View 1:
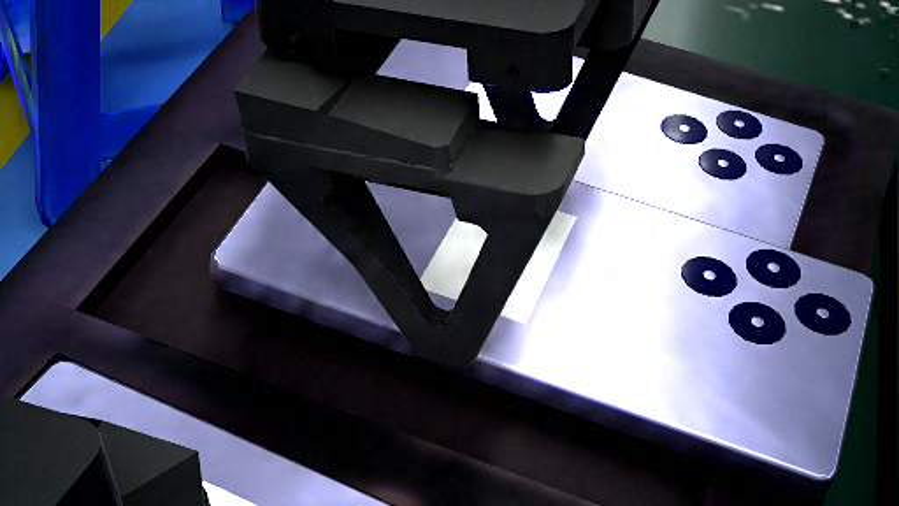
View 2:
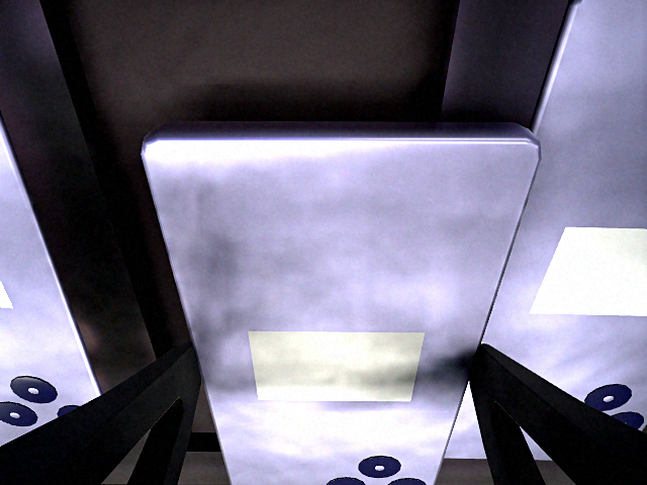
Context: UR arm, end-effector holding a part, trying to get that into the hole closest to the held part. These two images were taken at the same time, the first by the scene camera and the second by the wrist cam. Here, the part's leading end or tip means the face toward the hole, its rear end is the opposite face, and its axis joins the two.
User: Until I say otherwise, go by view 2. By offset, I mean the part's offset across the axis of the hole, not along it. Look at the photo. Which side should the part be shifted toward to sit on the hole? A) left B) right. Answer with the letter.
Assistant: A
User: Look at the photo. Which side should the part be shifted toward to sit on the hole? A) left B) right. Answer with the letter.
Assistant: A
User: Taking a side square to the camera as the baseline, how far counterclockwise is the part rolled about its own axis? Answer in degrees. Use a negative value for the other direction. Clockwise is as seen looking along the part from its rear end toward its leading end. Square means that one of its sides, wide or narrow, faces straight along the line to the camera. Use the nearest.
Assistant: -1
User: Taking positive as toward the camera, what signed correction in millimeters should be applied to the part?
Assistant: +25.1 mm
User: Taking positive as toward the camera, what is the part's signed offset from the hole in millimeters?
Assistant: -25.1 mm
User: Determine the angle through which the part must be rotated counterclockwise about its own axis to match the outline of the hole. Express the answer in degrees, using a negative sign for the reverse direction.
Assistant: -1
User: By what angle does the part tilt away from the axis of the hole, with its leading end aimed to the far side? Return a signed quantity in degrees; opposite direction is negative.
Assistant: -1
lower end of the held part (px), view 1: [547, 291]
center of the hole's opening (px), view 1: [427, 317]
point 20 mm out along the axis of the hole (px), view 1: [434, 261]
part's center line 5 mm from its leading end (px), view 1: [550, 278]
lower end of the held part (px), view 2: [334, 375]
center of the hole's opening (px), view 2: [272, 300]
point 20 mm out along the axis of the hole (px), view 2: [263, 357]
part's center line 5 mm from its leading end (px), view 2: [334, 389]
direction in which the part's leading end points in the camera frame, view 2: [0.01, -0.59, 0.81]
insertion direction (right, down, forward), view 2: [0.01, -0.58, 0.82]
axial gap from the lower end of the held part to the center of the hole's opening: 5.2 mm
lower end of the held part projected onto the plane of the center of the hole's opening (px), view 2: [333, 361]
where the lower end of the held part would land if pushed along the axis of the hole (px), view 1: [544, 305]
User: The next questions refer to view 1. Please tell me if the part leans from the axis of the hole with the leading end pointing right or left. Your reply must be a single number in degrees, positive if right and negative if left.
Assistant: -1
